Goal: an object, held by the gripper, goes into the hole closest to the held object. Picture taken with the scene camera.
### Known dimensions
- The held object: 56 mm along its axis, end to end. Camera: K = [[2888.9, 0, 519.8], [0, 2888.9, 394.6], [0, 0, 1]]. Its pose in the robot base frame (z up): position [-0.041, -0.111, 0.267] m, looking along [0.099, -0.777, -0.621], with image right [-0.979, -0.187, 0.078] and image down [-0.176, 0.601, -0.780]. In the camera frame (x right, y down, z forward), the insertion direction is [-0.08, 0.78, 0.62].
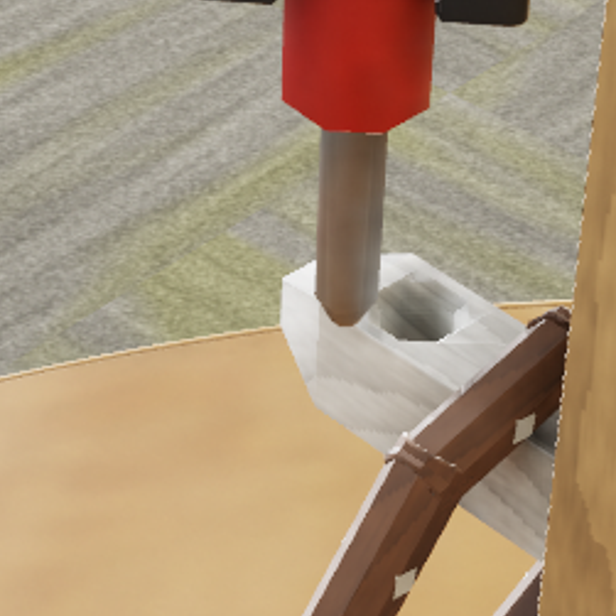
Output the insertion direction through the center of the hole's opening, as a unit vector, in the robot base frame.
[0.00, 0.00, -1.00]
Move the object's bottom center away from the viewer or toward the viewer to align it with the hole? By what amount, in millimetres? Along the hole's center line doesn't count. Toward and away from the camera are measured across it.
4.5 mm away
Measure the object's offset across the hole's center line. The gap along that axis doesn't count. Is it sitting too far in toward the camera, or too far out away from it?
Too far in toward the camera
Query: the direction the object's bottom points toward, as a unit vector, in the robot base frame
[0.01, -0.07, -1.00]
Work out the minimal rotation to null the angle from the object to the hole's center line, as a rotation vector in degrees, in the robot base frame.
[4, 1, 0]
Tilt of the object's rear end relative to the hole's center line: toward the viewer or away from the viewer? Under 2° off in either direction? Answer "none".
Toward
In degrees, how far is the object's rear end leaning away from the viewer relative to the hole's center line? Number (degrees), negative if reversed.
-4
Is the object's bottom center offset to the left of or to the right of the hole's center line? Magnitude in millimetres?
6.9 mm left
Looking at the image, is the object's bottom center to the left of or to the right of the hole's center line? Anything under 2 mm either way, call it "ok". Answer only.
Left
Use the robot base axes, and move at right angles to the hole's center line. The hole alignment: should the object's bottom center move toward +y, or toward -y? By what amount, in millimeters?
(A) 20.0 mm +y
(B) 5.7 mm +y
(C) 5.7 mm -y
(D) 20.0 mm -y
C
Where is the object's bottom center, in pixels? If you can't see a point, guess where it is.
(345, 319)
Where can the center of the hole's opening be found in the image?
(418, 311)
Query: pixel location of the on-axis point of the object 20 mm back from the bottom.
(353, 153)
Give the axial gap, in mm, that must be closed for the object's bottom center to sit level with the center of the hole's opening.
1.8 mm
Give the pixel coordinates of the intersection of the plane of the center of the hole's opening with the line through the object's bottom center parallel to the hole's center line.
(344, 335)
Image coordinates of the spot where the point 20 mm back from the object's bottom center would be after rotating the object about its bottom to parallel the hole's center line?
(354, 143)
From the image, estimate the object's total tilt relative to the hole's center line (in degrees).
4
